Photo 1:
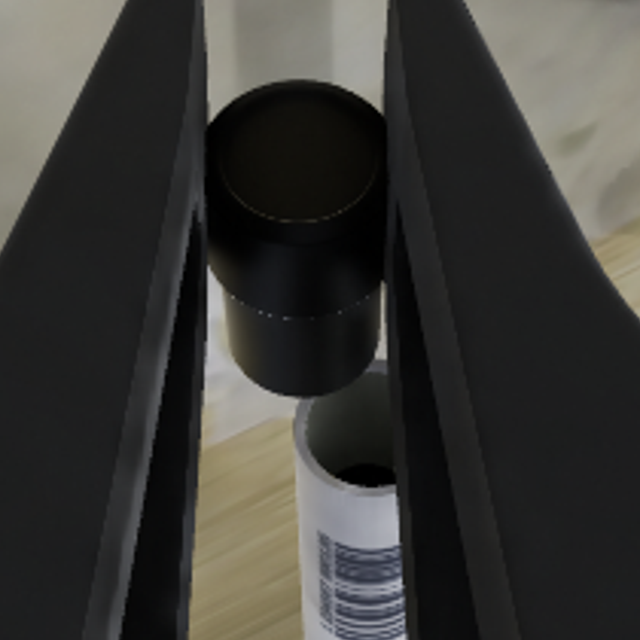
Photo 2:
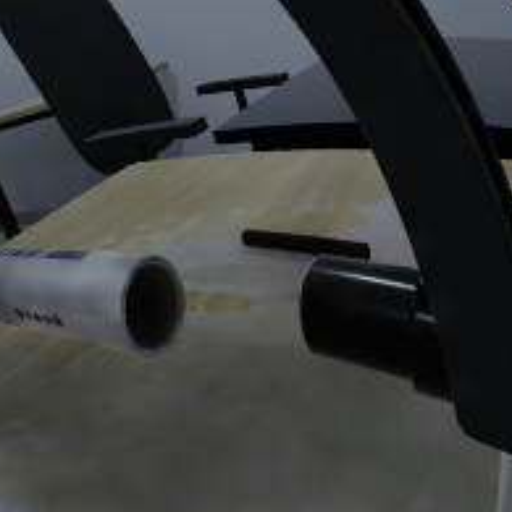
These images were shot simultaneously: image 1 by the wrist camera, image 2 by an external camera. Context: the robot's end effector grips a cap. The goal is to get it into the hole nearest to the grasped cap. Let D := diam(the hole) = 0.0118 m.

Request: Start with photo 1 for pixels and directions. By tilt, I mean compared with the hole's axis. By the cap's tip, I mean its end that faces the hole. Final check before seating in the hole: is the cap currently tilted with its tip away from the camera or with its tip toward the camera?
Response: It is tilted with its tip 2° away from the camera.

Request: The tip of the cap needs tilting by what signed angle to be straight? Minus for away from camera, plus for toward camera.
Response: +2°

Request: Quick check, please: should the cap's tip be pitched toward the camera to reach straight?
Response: Yes

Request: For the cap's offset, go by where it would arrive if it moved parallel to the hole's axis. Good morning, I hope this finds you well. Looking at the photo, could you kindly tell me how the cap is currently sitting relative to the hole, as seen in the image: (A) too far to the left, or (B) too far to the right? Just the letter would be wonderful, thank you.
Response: A

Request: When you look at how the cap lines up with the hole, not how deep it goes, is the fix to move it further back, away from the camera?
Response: Yes

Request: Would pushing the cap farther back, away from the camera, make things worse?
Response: No

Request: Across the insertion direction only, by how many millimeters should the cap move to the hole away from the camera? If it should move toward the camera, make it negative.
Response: +3.8 mm
